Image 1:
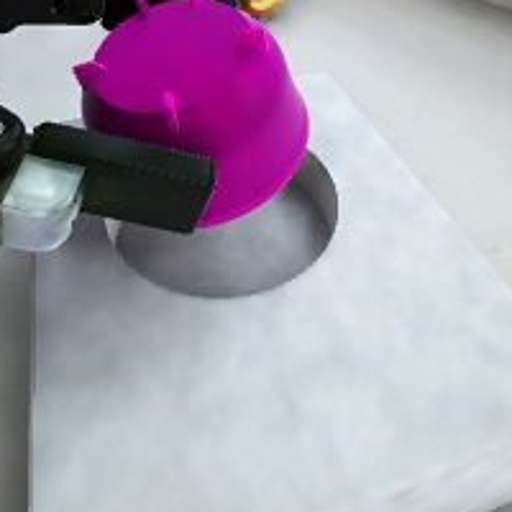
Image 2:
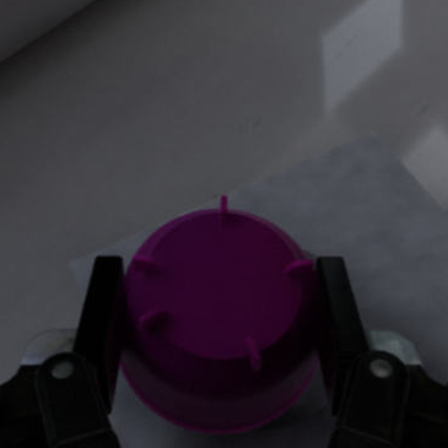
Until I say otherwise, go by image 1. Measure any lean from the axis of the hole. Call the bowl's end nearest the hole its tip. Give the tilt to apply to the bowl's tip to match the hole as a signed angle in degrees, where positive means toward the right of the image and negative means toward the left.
-11°
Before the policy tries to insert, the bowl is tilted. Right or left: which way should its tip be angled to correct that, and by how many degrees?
Left, 11 degrees
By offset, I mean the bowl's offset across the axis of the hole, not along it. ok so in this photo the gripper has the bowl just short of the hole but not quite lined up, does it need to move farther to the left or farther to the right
farther to the right
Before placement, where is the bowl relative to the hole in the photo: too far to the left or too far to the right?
It's too far to the left.
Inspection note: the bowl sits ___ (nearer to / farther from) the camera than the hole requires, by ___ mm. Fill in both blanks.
Farther from, 11 mm
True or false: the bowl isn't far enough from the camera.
False
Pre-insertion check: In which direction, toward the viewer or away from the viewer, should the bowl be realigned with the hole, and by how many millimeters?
Toward the viewer, 11 mm
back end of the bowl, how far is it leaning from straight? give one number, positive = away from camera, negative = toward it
-10°
